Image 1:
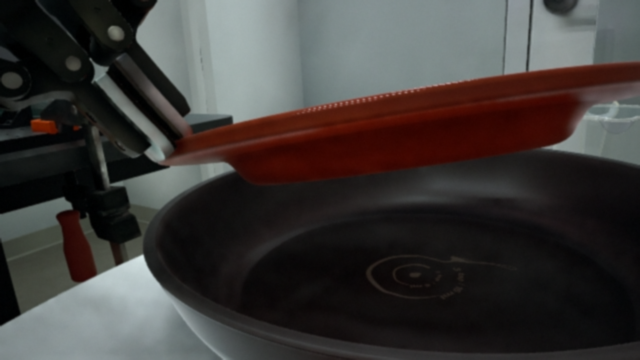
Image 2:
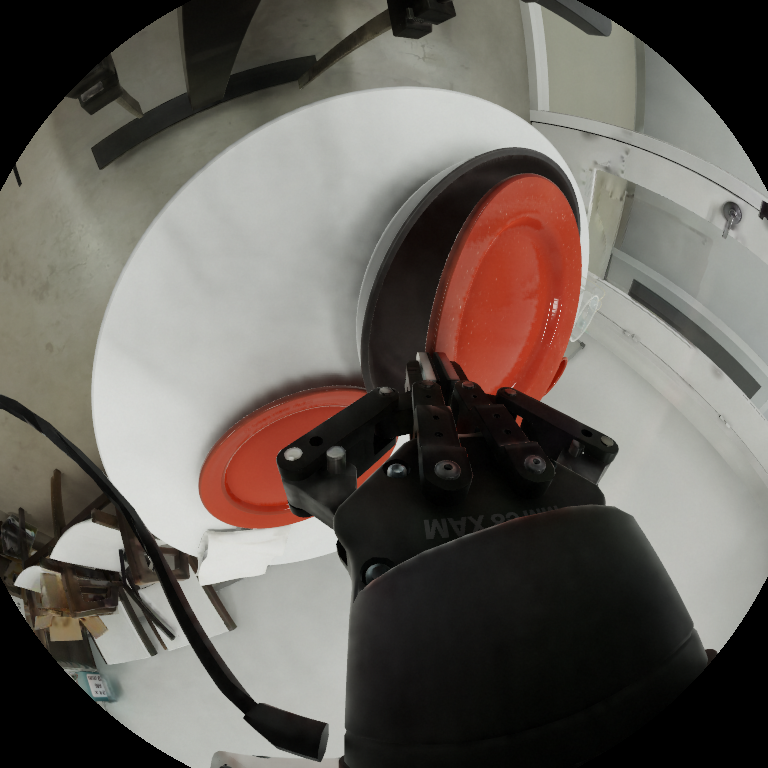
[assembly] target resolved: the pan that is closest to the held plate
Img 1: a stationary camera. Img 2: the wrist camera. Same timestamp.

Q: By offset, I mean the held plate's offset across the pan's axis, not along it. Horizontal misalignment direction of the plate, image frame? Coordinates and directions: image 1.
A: left
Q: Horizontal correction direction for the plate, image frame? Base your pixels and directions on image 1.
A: right
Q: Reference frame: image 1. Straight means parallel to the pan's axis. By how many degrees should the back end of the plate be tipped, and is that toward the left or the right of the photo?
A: 7°, toward the right.
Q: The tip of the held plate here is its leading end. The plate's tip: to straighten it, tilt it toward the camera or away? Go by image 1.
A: Away, by 11°.
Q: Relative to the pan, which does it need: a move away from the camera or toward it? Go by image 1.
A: away
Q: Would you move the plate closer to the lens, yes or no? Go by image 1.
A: No
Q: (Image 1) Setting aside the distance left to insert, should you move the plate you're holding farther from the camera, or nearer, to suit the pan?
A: Farther
